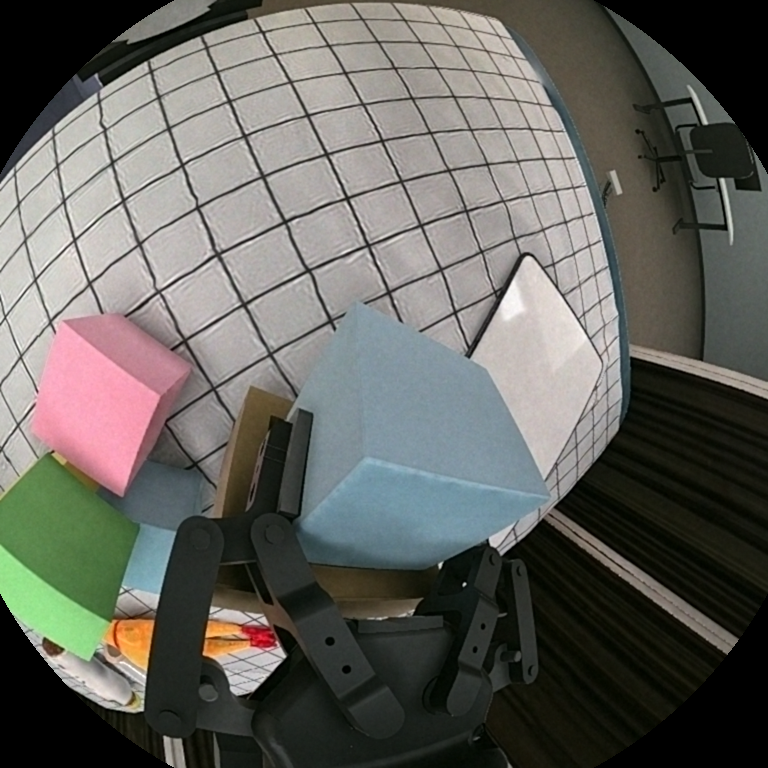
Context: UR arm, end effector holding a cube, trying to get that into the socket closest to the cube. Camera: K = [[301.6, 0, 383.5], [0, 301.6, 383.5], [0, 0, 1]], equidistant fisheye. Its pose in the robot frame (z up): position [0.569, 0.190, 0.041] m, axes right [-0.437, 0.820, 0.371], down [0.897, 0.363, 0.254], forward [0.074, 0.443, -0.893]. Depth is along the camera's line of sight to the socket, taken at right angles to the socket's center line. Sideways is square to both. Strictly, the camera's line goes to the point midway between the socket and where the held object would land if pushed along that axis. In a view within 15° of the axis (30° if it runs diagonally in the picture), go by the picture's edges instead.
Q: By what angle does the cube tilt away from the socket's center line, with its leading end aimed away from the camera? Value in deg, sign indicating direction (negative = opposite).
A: 5
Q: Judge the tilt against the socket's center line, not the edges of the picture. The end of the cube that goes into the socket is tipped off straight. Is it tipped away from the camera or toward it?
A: away
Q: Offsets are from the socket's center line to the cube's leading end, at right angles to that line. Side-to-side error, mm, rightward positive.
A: 4.6 mm
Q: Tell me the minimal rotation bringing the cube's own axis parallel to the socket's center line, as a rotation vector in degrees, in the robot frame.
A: [-1, -5, -2]
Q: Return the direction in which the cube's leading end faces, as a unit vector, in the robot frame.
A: [0.88, 0.04, -0.48]
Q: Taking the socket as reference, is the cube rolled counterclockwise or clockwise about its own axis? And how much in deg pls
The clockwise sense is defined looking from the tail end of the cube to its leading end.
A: 2° clockwise
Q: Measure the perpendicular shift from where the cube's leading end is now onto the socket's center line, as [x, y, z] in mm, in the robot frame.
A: [-1.5, -2.9, -3.4]
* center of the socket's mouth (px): [339, 493]
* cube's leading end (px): [350, 495]
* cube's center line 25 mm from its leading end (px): [378, 468]
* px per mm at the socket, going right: 2.1
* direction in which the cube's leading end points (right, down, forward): [-0.52, 0.68, 0.51]
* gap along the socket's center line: 5.5 mm
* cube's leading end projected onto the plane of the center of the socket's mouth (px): [345, 501]
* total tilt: 6°
